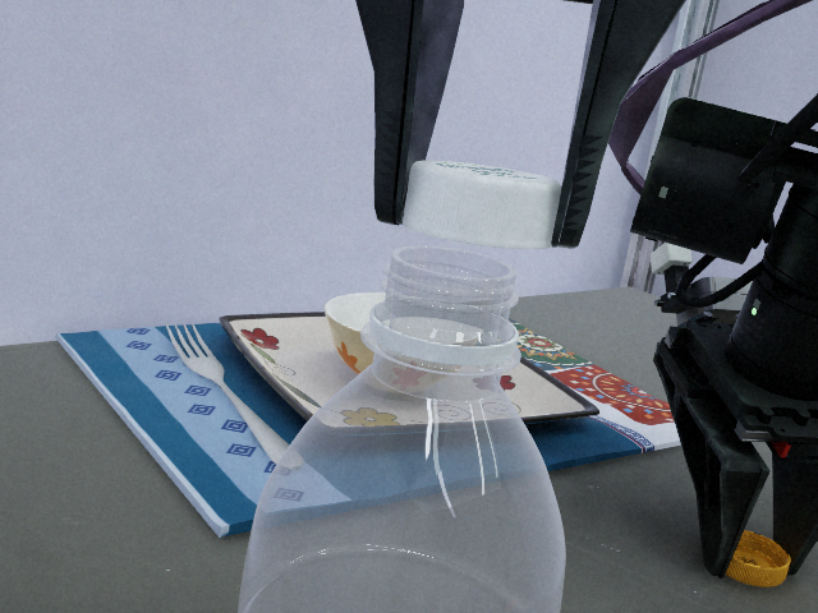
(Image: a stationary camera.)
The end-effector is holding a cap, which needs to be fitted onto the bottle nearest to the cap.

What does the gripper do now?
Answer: Swing the cap's back end 2.6° toward the camera, pivoting on its bottom. Move the cap 4 mm left and 5 mm toward the camera. Then slide it straight on.
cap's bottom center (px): [477, 233]
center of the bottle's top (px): [454, 261]
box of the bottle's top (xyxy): [391, 245, 516, 279]
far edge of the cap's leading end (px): [478, 223]
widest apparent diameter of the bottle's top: 126 px
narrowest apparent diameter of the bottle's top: 28 px
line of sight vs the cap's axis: 81.7°
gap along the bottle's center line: 5 mm
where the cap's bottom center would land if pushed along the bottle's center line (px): [473, 259]
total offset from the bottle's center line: 6 mm
